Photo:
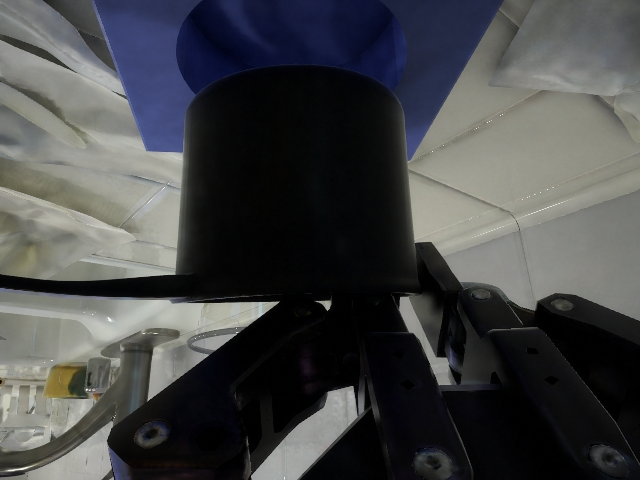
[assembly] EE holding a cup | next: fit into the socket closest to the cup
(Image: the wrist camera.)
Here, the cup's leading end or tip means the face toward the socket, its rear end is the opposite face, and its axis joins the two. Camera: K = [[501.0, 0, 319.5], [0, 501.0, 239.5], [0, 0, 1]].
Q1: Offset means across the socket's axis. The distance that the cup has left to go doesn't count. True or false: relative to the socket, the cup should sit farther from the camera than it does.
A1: False
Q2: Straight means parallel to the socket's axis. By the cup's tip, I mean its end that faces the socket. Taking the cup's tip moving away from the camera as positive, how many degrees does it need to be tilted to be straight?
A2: 12°
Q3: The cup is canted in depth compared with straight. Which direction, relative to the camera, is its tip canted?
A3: Toward the camera
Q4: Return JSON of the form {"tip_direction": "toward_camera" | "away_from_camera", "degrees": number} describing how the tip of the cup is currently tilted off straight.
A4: {"tip_direction": "toward_camera", "degrees": 12}
